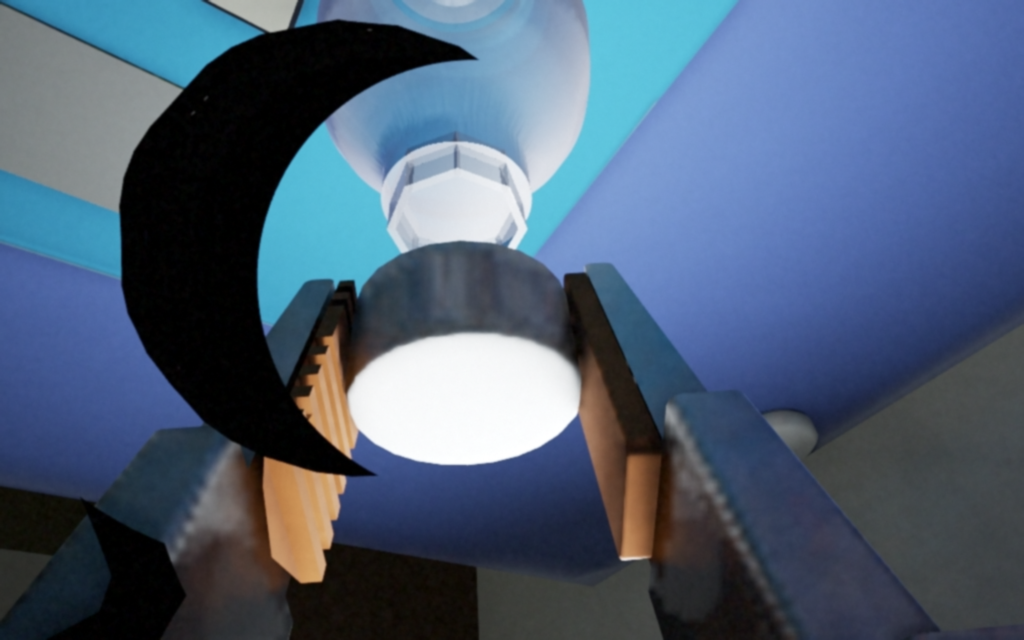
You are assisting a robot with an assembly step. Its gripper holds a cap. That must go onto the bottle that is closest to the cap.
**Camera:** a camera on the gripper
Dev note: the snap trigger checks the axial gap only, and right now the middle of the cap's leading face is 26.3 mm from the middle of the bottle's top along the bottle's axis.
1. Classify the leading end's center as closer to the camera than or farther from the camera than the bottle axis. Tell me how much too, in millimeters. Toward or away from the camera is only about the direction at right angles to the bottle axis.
5 mm closer

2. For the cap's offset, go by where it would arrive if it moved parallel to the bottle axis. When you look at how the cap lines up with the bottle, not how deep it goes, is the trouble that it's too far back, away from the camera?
No

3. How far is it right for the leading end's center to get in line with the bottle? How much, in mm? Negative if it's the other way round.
0

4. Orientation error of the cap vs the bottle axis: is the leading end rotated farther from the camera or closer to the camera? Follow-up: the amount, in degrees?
2.8° closer

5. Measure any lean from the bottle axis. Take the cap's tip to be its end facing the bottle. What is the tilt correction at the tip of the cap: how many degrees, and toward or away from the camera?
2.8° away from the camera
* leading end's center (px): (463, 314)
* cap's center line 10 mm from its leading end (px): (465, 371)
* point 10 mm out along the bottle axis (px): (459, 266)
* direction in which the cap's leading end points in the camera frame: [-0.08, -0.75, 0.65]
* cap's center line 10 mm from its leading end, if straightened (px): (464, 369)
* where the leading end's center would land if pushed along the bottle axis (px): (460, 205)
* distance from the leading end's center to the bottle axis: 5 mm
